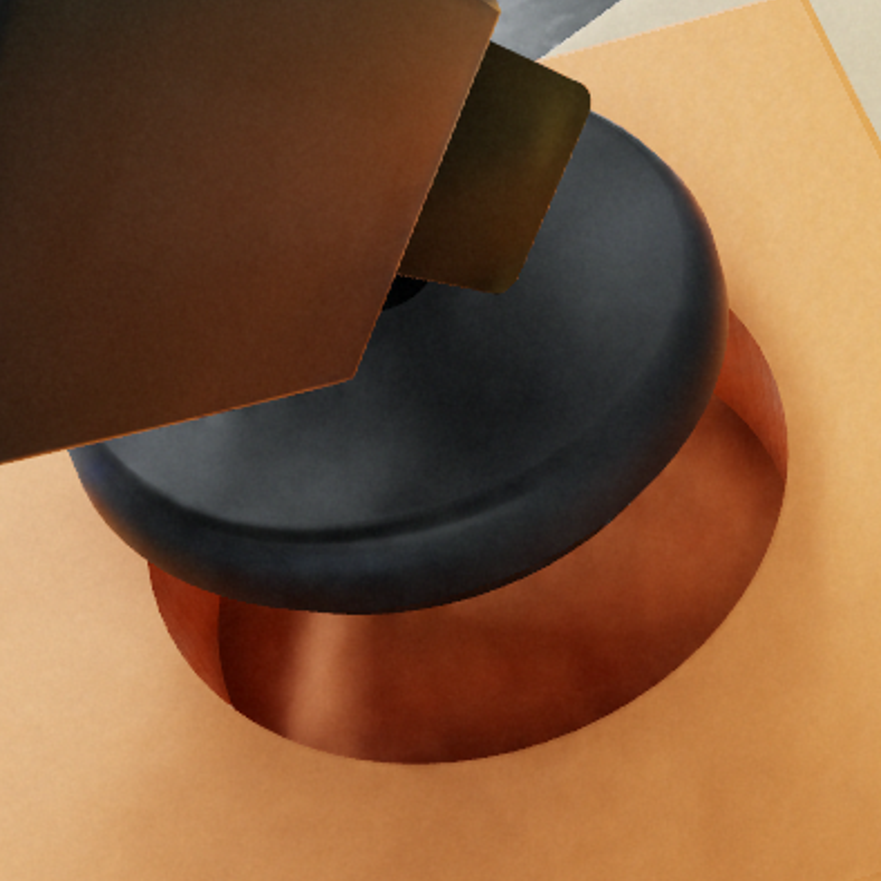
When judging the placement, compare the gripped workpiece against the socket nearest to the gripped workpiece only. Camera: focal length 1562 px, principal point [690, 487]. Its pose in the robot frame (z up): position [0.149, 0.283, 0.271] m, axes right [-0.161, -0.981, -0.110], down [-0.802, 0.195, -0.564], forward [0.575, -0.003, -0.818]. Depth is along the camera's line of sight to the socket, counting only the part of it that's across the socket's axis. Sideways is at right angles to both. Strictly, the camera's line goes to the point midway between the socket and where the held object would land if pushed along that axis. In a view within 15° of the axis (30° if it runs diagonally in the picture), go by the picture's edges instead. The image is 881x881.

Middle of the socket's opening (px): [464, 464]
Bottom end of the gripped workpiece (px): [412, 376]
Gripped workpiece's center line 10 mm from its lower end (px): [392, 316]
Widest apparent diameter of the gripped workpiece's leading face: 578 px
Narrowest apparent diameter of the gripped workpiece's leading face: 412 px
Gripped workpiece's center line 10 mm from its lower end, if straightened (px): [389, 320]
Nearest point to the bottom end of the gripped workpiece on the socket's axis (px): [450, 429]
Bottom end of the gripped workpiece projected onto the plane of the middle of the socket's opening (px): [427, 411]
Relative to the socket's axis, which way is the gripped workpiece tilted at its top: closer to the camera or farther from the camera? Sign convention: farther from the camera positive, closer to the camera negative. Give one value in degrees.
+3
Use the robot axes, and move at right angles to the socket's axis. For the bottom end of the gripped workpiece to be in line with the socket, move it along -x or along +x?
-x
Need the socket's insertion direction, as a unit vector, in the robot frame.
[0.00, 0.00, -1.00]
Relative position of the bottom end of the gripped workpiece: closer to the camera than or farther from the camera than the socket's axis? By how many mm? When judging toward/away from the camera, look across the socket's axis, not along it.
Farther, 9.8 mm
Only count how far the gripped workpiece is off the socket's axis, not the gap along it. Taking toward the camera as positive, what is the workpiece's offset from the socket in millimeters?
-9.8 mm
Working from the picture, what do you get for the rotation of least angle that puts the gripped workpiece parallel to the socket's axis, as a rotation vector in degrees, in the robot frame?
[-2, -3, 0]
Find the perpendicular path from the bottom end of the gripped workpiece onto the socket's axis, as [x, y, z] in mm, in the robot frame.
[-9.1, -3.9, 0.0]
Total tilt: 4°
